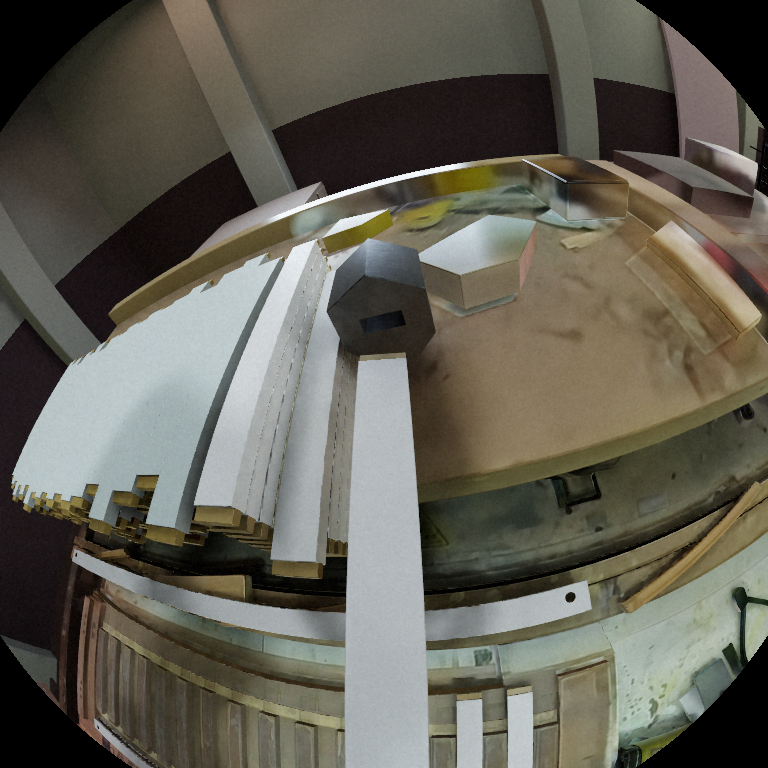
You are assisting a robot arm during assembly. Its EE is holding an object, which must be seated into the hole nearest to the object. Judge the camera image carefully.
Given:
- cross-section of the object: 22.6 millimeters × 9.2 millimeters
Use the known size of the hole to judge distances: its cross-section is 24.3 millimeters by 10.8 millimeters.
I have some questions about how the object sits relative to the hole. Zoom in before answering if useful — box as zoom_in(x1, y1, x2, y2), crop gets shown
zoom_in(260, 270, 500, 510)
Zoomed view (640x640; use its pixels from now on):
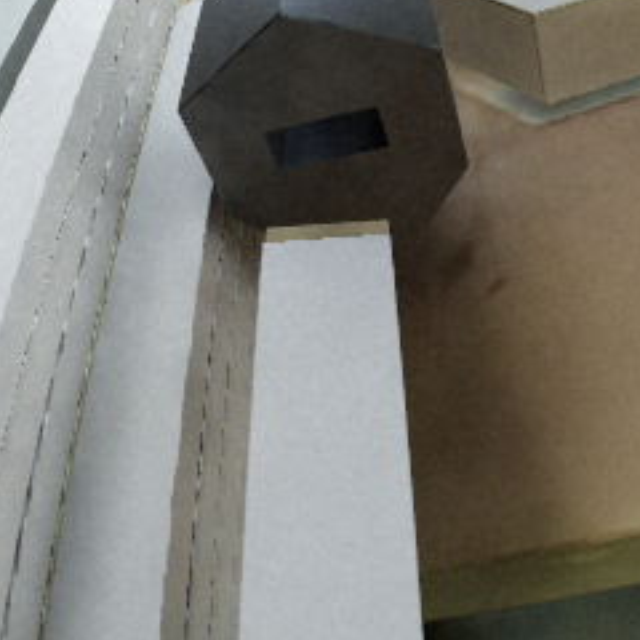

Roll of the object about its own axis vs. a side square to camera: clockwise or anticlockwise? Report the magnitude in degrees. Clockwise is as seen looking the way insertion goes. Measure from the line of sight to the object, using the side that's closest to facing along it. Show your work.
Across its leading end, its midline runs from (267, 237) to (388, 228)
Square to the camera, that would run from (266, 233) to (388, 232)
So it's rolled about 4° anticlockwise
Answer: anticlockwise, 4 deg

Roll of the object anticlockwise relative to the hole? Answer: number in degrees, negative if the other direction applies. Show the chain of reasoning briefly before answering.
Across its leading end, its midline runs from (267, 237) to (388, 228)
Matched to the hole, that would run from (269, 245) to (387, 219)
So it's rolled about 11° clockwise
Answer: -11

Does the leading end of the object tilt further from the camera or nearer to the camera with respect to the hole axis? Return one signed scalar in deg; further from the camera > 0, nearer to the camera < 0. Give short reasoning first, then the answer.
If it were straight, the object would be seen about 44° from end-on
It's seen about 41° from end-on
Its rear end leans 44 - 41 = 3° nearer to the camera, so its leading end points further from the camera
Answer: 3

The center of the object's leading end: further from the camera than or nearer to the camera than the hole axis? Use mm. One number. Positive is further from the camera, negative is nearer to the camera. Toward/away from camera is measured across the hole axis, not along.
0.2

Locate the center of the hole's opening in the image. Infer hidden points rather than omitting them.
(327, 139)

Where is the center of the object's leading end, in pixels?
(327, 232)

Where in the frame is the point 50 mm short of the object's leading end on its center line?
(330, 460)

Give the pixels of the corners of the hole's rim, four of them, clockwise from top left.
(263, 133), (377, 106), (389, 146), (280, 170)

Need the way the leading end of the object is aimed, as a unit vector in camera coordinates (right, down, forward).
[-0.01, -0.72, 0.70]

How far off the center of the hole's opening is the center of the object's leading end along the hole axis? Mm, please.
27.6 mm

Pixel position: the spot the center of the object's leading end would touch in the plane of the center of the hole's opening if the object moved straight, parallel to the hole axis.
(327, 140)

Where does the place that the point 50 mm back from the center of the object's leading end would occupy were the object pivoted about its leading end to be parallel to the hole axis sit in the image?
(328, 471)

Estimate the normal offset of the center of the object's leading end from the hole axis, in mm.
0.2 mm
